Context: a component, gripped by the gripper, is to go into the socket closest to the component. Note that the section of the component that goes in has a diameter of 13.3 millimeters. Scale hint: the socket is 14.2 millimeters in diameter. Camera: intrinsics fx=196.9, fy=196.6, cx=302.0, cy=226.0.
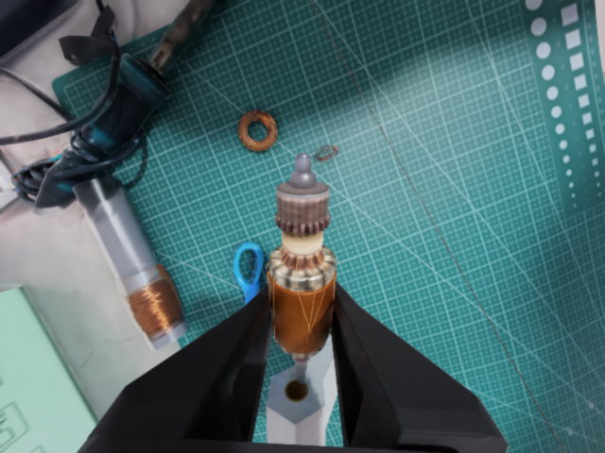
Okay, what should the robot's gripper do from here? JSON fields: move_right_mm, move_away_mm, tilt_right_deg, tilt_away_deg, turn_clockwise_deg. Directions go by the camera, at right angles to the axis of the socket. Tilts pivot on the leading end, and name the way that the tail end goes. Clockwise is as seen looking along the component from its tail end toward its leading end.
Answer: {"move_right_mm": -3.4, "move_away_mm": -2.0, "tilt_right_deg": 0, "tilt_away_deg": 21, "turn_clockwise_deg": 0}
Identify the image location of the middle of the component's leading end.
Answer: (301, 379)
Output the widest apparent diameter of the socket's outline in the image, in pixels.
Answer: 20 px
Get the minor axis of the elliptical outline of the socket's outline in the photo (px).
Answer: 19 px
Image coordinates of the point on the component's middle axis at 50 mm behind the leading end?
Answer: (301, 336)
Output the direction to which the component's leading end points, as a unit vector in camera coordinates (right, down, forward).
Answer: [-0.01, 0.88, 0.47]
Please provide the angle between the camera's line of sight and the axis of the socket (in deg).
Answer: 43.1°
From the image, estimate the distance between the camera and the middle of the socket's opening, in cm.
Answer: 18.1 cm
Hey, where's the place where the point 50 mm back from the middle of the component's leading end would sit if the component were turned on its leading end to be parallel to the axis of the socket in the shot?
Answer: (300, 314)
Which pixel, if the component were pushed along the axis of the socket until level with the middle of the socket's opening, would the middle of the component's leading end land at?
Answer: (301, 387)
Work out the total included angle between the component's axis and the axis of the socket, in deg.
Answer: 20.6°
